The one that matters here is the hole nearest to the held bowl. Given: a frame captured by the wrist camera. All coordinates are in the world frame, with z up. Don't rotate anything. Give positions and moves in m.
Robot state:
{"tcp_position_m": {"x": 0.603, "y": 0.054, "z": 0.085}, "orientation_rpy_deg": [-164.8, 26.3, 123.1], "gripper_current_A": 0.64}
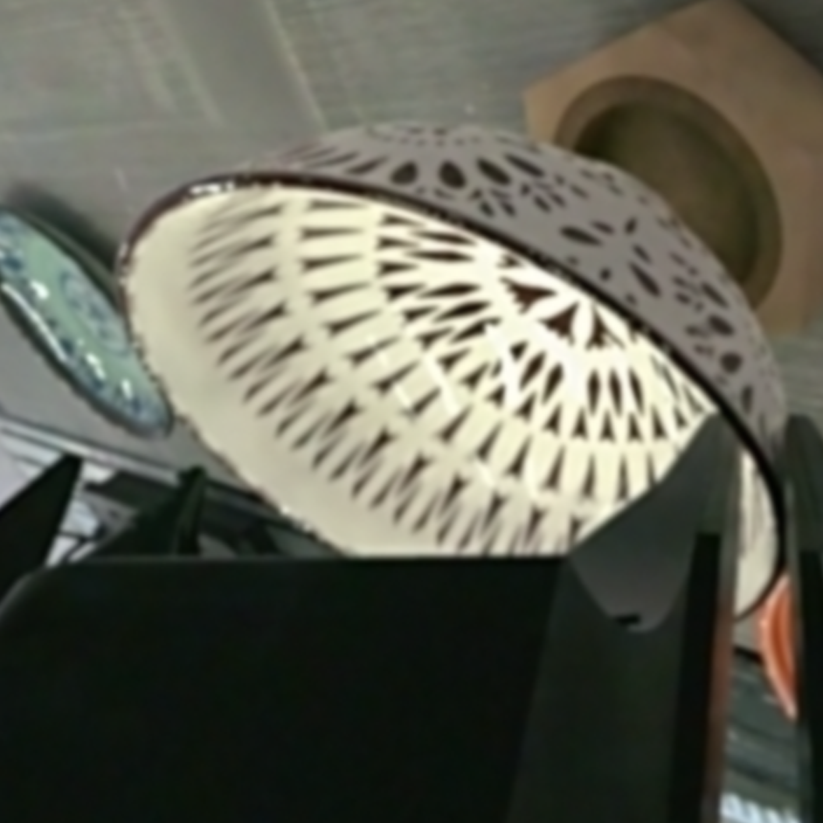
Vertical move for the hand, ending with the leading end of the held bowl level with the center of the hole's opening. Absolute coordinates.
{"x": 0.603, "y": 0.054, "z": 0.059}

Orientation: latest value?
[-164.8, 26.3, 123.1]
